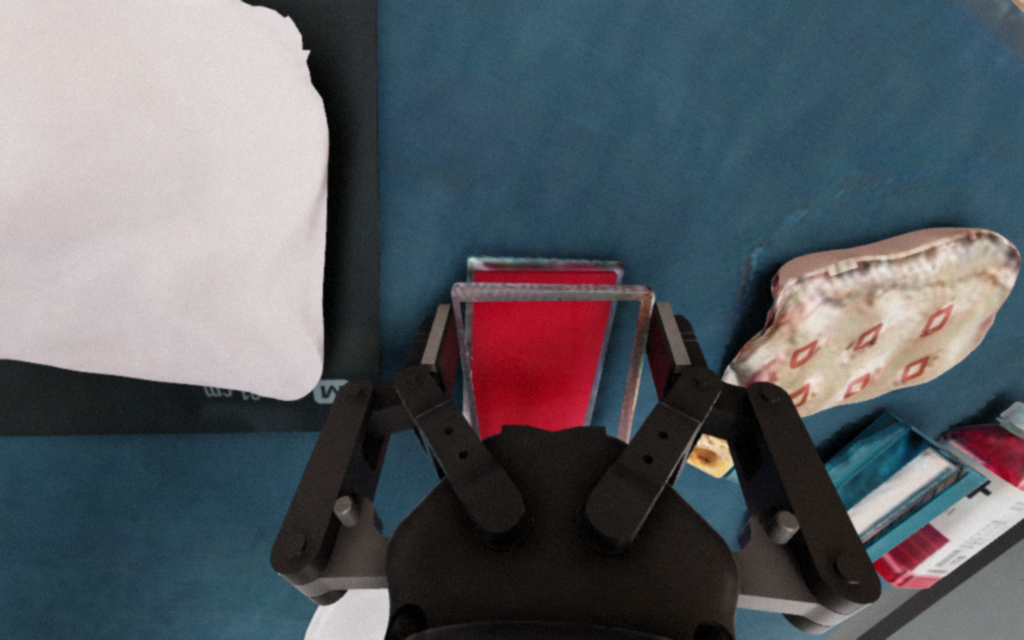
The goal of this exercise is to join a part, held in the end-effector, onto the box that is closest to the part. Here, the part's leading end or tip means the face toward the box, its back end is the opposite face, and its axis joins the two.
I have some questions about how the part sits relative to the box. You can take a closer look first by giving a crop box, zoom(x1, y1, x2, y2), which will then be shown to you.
zoom(270, 160, 750, 640)
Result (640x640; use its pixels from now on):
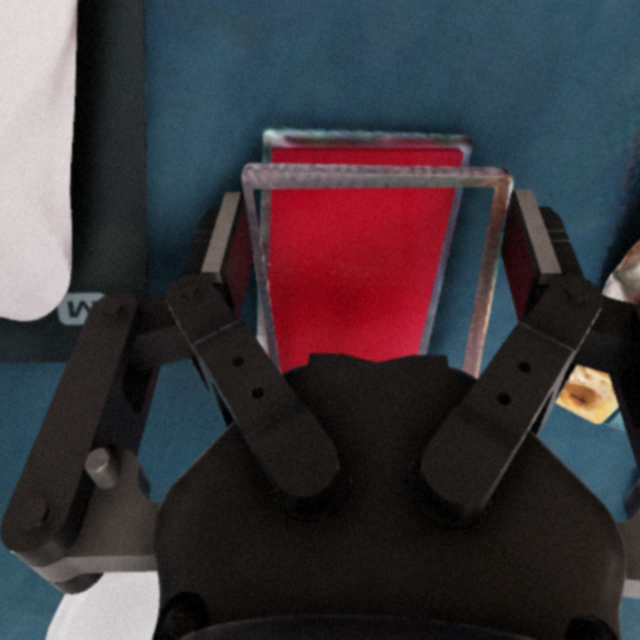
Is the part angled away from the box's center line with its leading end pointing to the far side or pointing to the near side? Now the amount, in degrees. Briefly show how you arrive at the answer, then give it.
Leading end at (374, 314)
10 mm back along its center line: (374, 335)
If it were straight, that would be at (381, 333)
The difference has a component of 0.5 px to the far side
At about 2.07 px/mm, that's 0.5 / 2.07 = 0.2 mm
Its back end leans asin(0.2 / 10) = 1° that way, so its leading end points to the near side
So: near side, 1°
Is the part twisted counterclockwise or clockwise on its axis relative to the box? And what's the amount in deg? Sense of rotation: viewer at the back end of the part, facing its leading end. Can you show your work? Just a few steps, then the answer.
Across its leading end, its midline runs from (264, 313) to (487, 316)
Matched to the box, that would run from (264, 303) to (484, 326)
So it's rolled about 8° counterclockwise
So: counterclockwise, 8°
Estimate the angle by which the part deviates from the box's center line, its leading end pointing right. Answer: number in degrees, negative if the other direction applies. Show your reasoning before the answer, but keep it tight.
Leading end at (374, 314)
10 mm back along its center line: (374, 335)
If it were straight, that would be at (381, 333)
The difference has a component of 7.3 px left
At about 2.83 px/mm, that's 7.3 / 2.83 = 2.6 mm
Its back end leans asin(2.6 / 10) = 15° that way, so its leading end points right
So: 15
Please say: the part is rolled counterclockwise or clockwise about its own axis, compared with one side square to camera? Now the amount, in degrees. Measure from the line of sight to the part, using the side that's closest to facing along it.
clockwise, 2°
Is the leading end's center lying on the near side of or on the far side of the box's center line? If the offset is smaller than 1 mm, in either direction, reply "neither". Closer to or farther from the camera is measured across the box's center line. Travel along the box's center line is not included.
near side
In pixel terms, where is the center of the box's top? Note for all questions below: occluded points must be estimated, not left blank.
(354, 279)
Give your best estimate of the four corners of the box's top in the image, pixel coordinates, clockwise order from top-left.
(272, 149), (465, 151), (415, 374), (262, 386)
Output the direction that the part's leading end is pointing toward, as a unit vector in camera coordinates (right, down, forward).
[0.05, -0.58, 0.81]
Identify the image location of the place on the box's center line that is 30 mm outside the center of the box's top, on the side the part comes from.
(373, 326)
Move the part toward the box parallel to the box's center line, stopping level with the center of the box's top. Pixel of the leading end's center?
(356, 271)
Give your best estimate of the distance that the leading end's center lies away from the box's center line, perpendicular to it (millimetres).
3.7 mm
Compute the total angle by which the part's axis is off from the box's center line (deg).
15°
